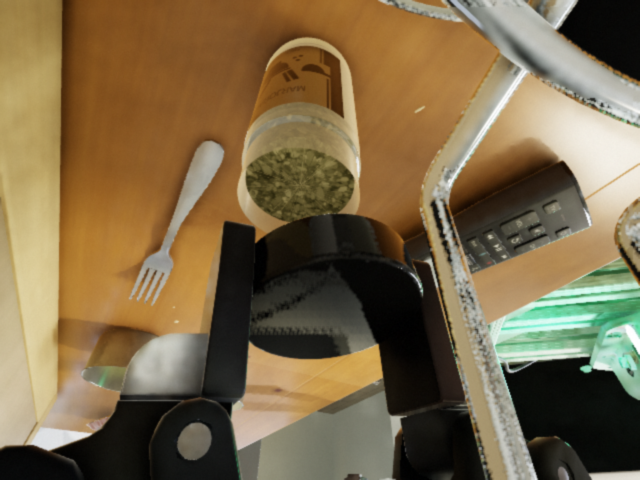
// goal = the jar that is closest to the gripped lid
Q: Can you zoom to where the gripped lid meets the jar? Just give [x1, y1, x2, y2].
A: [200, 60, 460, 320]
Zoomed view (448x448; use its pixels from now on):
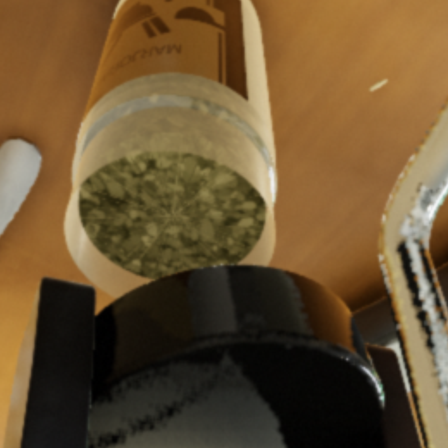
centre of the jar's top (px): x=172, y=216
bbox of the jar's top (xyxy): [78, 132, 266, 282]
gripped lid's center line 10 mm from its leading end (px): x=225, y=428
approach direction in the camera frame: [0.01, -0.74, 0.67]
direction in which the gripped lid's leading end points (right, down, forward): [-0.14, -0.71, 0.69]
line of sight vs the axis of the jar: 39°
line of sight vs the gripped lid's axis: 53°
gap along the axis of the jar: 37.3 mm
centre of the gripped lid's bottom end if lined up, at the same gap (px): x=160, y=369
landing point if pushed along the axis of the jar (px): x=215, y=219

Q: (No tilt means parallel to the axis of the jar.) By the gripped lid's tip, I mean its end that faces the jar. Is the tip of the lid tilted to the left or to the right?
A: The tip is tilted to the left.

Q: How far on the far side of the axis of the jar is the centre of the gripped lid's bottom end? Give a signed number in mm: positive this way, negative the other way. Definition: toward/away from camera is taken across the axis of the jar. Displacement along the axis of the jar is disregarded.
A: 0.4

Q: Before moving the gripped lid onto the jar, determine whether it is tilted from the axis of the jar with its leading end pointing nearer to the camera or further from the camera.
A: further

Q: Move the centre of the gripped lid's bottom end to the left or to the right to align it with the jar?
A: left
